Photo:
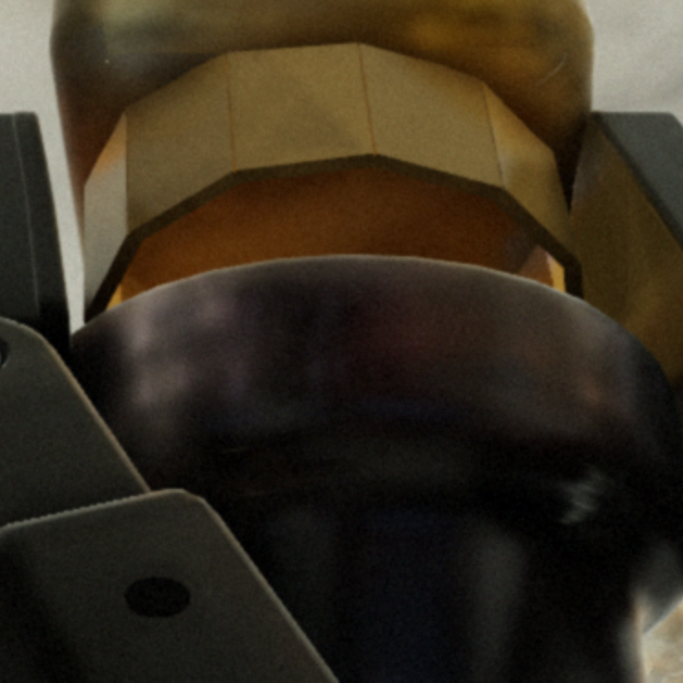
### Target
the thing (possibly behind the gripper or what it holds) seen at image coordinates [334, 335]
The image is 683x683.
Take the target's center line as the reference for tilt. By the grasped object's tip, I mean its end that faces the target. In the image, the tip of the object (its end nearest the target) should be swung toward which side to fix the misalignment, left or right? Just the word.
left
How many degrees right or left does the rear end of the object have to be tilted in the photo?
1.8° right.
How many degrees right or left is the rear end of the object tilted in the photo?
1.8° left.
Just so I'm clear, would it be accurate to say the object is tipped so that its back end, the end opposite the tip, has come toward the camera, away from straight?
No
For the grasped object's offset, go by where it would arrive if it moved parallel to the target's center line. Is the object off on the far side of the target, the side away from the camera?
No
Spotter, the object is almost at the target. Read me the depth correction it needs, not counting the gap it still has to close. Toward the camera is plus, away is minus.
-3 mm
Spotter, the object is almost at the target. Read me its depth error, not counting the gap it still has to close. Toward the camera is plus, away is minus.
+3 mm
